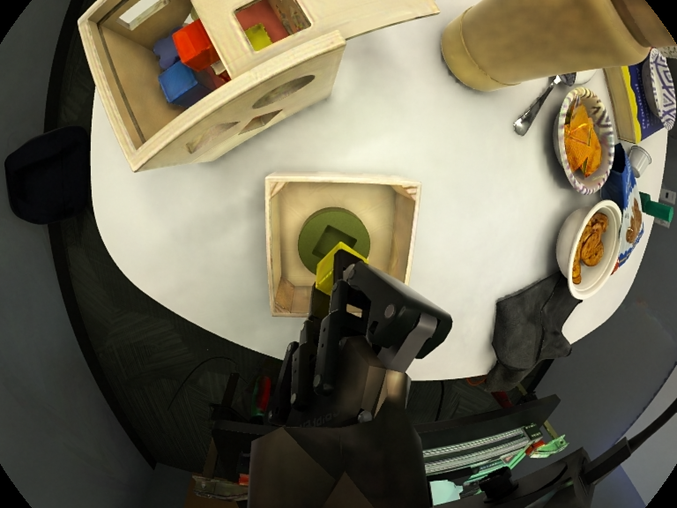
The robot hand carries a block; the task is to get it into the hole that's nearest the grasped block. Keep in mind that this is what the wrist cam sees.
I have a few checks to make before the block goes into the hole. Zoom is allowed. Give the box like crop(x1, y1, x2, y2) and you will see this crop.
crop(280, 170, 410, 300)
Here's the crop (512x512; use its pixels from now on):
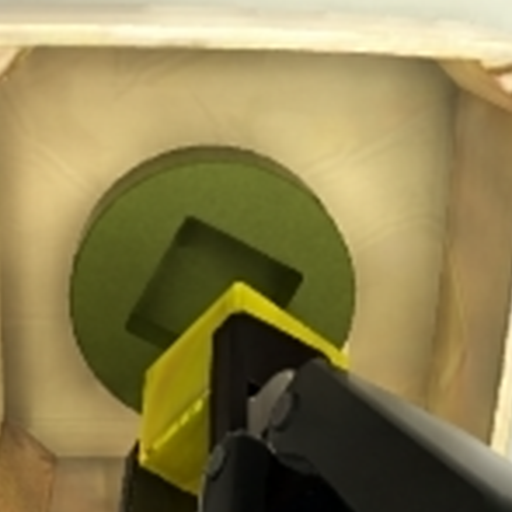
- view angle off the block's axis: 37°
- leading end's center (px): (246, 364)
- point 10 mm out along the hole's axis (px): (216, 315)
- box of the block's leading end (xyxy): [142, 276, 350, 443]
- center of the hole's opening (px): (213, 302)

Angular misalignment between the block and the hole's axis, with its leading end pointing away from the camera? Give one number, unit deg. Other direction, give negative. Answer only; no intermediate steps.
-13

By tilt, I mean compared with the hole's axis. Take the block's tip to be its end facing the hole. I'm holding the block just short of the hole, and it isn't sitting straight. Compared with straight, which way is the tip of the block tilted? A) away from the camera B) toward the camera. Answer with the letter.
B

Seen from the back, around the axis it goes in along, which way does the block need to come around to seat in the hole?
Counterclockwise

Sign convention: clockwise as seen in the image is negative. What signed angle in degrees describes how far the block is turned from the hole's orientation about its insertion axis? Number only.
-10
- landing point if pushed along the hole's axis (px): (225, 280)

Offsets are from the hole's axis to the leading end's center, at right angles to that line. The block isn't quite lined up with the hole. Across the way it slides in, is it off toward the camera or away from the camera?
toward

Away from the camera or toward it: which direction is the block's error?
Toward the camera.

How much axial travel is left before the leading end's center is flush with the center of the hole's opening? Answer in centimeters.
Unclear from this far: about 4.1 to 6.9 cm. A closer look would settle it.
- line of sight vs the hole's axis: 20°
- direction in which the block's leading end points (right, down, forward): [-0.01, -0.58, 0.82]
